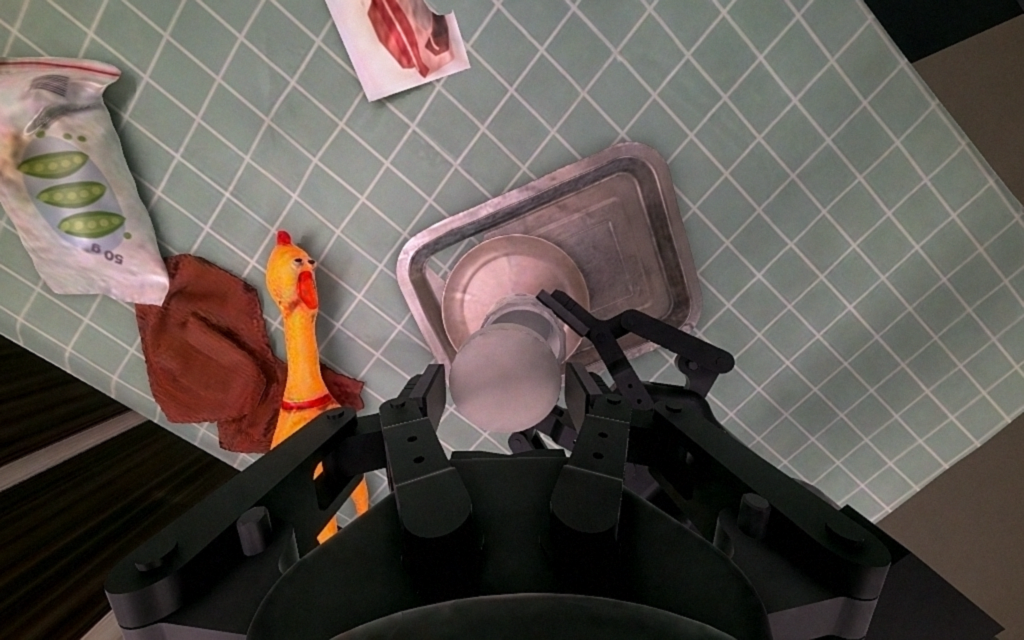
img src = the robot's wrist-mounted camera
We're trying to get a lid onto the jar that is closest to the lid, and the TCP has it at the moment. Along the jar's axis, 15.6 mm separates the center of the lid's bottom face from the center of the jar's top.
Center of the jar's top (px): (521,347)
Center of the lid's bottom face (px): (508,375)
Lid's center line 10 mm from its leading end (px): (509,384)
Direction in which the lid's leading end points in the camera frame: [-0.03, -0.24, 0.97]
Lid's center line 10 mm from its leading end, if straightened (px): (508,384)
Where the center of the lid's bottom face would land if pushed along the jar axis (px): (508,364)
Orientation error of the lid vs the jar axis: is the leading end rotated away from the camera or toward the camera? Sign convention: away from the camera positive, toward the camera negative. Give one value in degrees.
0
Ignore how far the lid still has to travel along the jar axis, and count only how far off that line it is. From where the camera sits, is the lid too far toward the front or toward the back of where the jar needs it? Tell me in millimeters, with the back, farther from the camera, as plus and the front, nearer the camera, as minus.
+9.4 mm
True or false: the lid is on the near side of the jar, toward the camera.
False
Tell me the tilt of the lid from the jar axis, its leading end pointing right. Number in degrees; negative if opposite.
-1
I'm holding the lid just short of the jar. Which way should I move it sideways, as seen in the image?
Right.
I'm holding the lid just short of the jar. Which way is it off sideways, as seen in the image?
Left.
